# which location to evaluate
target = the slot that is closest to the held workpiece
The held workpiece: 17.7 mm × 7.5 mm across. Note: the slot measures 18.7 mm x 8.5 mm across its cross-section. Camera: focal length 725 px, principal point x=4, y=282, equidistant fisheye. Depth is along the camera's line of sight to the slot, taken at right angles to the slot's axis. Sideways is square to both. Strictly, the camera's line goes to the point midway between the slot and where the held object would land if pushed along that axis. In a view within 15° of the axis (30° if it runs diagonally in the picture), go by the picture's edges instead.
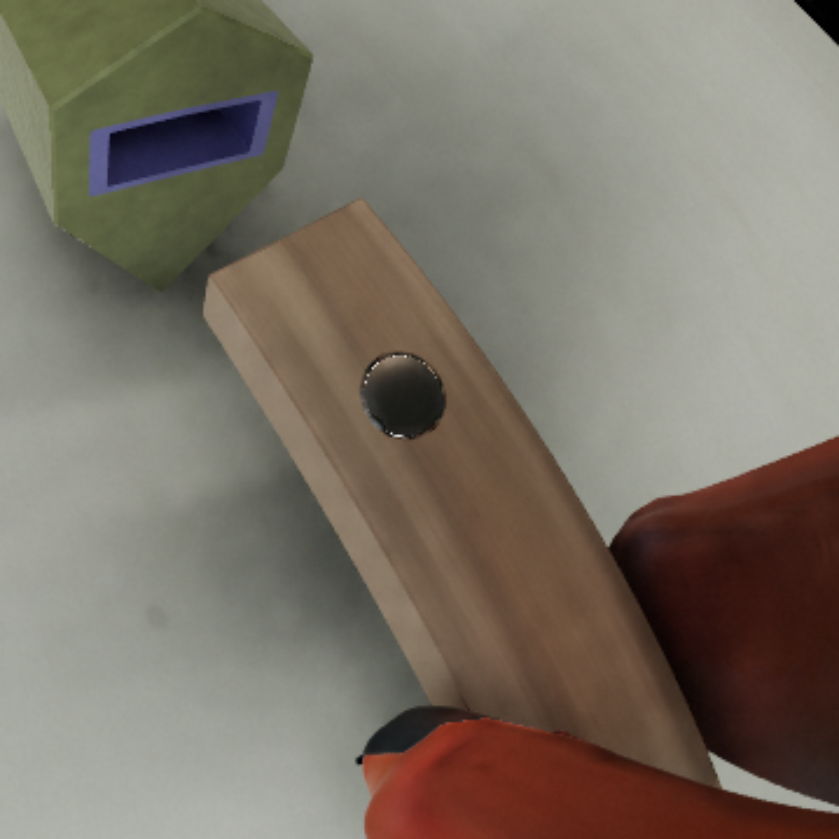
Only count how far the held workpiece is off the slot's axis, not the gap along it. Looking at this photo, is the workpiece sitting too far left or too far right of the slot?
It's sitting too far right.

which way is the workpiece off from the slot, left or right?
right

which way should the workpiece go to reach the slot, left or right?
left

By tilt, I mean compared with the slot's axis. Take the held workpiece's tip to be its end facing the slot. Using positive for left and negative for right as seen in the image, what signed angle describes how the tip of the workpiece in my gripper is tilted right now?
5°

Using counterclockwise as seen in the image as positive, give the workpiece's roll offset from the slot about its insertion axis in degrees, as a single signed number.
6

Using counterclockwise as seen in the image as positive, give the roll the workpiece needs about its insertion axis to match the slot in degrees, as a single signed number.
-6

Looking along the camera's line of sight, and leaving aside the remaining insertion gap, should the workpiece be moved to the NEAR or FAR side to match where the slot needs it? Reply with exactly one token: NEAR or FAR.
FAR

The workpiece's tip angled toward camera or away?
toward

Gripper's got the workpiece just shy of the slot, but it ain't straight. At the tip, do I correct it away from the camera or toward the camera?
Away
